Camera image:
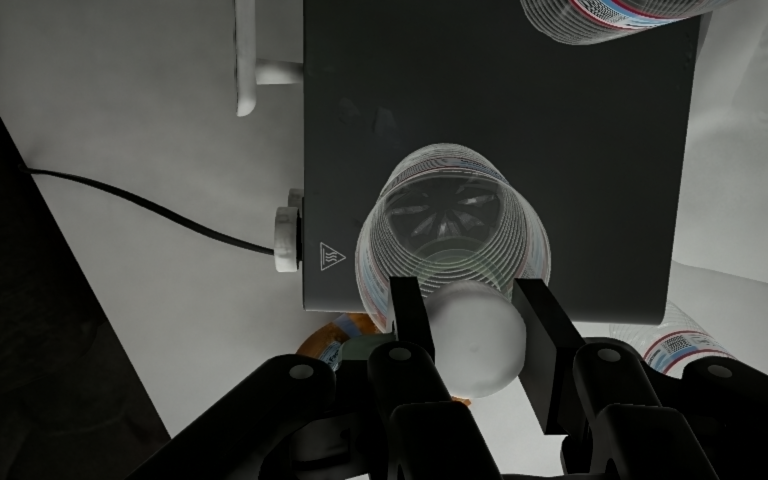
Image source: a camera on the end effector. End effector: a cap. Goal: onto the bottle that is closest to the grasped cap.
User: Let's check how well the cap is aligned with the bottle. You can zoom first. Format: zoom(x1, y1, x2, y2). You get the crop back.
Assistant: zoom(350, 250, 560, 460)
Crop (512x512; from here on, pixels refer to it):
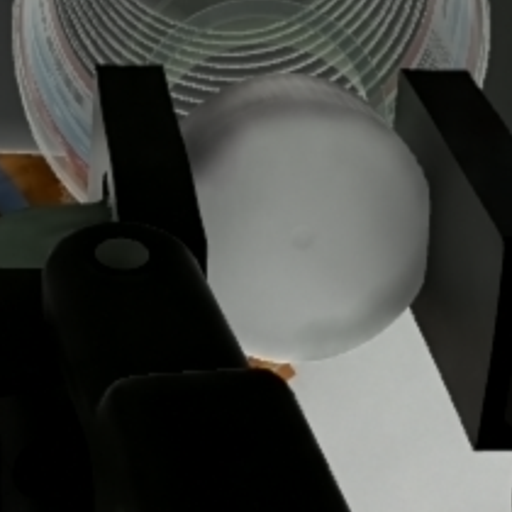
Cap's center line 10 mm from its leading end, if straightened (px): (285, 238)
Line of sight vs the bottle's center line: 18°
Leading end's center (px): (281, 202)
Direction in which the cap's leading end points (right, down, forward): [-0.06, -0.17, 0.98]
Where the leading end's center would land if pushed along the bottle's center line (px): (276, 162)
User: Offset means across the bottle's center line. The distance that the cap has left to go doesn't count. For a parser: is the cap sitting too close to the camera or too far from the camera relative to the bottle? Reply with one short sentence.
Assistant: It is too far from the camera.
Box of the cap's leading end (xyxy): [149, 73, 411, 327]
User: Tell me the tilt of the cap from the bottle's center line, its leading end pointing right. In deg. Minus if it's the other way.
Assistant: -8
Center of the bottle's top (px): (259, 124)
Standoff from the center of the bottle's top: 12.4 mm
